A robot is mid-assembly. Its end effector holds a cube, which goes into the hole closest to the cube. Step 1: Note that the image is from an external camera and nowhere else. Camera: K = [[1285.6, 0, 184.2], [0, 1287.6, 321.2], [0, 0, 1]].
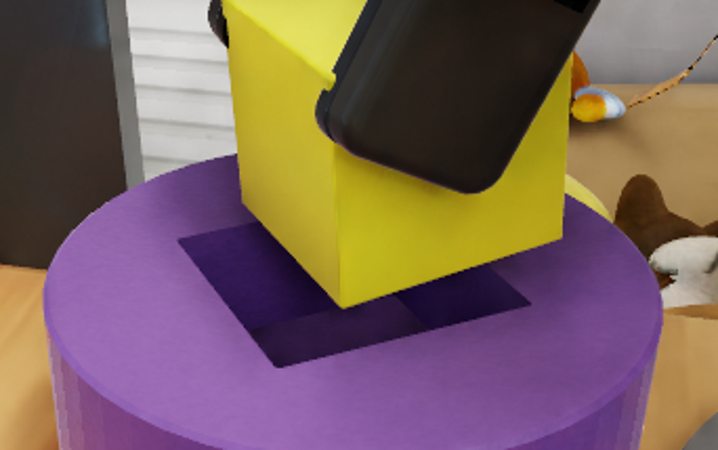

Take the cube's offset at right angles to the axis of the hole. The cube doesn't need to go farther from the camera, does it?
No, it doesn't.
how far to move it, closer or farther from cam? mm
closer, 2.8 mm
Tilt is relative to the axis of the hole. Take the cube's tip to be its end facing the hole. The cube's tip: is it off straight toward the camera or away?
Away, by 3°.
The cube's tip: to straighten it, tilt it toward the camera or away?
Toward, by 3°.
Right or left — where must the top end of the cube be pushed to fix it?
It must be pushed to the right.
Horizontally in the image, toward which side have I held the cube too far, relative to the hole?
The right.
